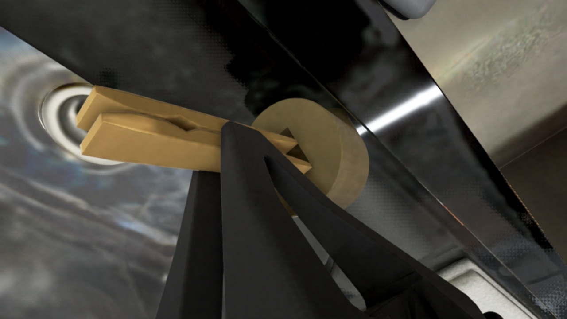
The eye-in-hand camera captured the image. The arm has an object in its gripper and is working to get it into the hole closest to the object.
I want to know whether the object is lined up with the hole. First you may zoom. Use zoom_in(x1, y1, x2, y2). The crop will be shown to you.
zoom_in(220, 90, 350, 220)
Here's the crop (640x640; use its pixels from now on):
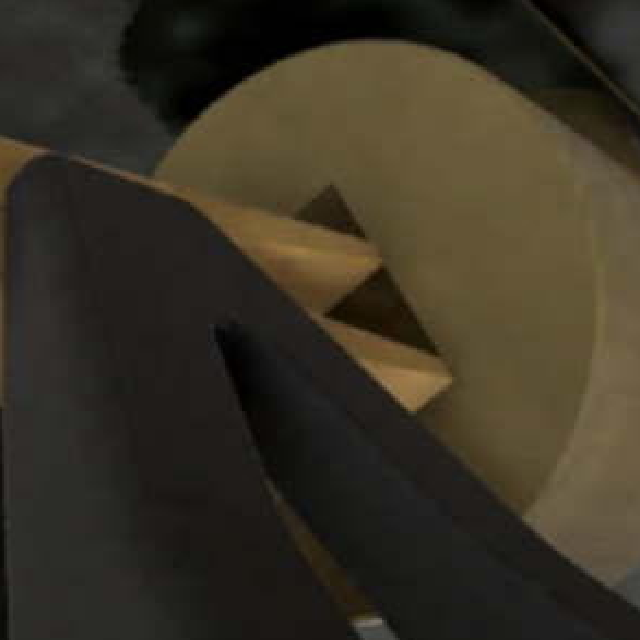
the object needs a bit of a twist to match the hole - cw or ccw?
ccw
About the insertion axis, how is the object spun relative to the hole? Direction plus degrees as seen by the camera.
CW 1.5°
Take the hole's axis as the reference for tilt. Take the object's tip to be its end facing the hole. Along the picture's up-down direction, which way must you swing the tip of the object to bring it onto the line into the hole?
Downward
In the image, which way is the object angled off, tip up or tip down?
Tip up
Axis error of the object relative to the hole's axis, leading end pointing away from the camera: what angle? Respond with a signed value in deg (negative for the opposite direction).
-1.6
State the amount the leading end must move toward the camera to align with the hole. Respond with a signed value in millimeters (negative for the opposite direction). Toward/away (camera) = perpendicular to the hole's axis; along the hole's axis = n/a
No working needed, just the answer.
-6.3
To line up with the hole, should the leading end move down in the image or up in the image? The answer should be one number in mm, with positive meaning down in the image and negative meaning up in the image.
-0.6
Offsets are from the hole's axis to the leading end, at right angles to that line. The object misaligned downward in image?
Yes
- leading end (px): (369, 345)
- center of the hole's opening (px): (320, 324)
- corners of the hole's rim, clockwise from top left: (209, 291), (332, 181), (445, 362), (308, 471)
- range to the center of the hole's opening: 12.5 cm
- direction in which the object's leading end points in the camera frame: [0.57, 0.11, 0.81]
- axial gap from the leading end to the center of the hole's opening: 1.3 mm
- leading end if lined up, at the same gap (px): (313, 322)
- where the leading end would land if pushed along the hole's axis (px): (376, 347)
